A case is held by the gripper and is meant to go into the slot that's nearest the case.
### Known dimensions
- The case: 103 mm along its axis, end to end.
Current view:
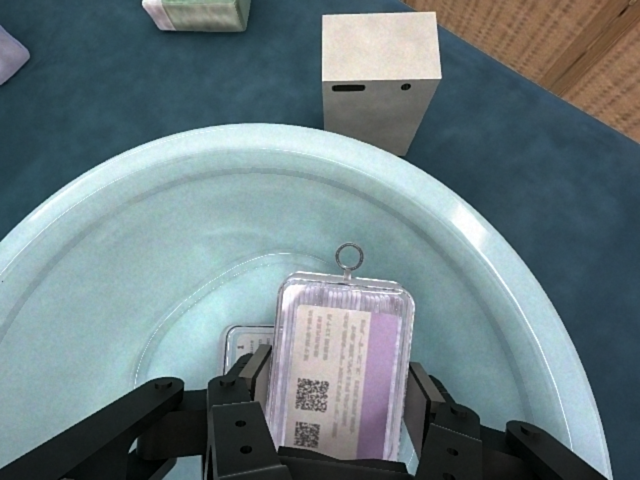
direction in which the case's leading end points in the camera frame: [0.10, -0.99, -0.02]
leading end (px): (350, 242)
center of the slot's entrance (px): (348, 88)
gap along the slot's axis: 77 mm
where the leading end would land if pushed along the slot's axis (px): (348, 89)
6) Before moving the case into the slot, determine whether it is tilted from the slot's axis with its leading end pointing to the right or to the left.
right
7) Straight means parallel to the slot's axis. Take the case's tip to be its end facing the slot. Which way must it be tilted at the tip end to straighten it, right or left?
left
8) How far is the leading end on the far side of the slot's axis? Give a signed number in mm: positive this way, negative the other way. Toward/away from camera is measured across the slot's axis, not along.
1
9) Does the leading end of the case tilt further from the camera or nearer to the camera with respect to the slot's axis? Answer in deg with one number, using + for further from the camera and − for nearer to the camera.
-14
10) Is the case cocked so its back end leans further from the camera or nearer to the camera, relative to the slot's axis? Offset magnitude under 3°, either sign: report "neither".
further
